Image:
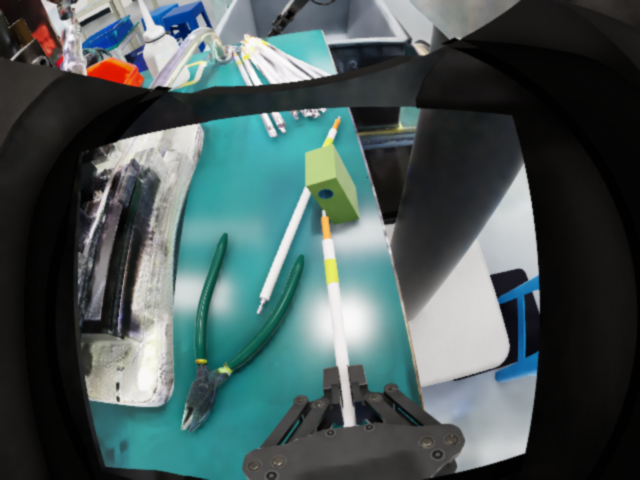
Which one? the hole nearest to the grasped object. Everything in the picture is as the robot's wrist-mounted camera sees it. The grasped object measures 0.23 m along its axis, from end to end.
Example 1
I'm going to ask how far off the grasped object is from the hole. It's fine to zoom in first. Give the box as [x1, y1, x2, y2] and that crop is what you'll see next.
[260, 150, 360, 250]
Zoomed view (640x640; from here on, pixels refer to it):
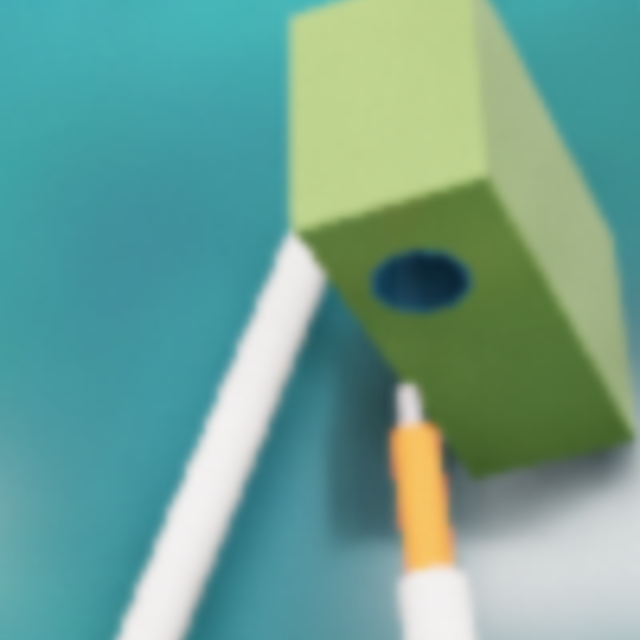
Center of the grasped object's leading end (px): (407, 389)
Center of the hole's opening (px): (420, 282)
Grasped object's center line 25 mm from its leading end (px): (432, 581)
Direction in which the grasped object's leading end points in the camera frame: [-0.10, -0.87, 0.48]
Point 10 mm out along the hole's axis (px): (424, 352)
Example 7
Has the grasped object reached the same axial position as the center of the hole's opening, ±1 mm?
No
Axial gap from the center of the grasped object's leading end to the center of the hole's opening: 11.4 mm
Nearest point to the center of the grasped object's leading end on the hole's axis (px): (425, 362)
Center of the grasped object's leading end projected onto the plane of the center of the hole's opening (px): (404, 309)
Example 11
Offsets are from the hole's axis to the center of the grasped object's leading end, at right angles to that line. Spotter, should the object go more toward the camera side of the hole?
Yes
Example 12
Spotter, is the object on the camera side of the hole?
No
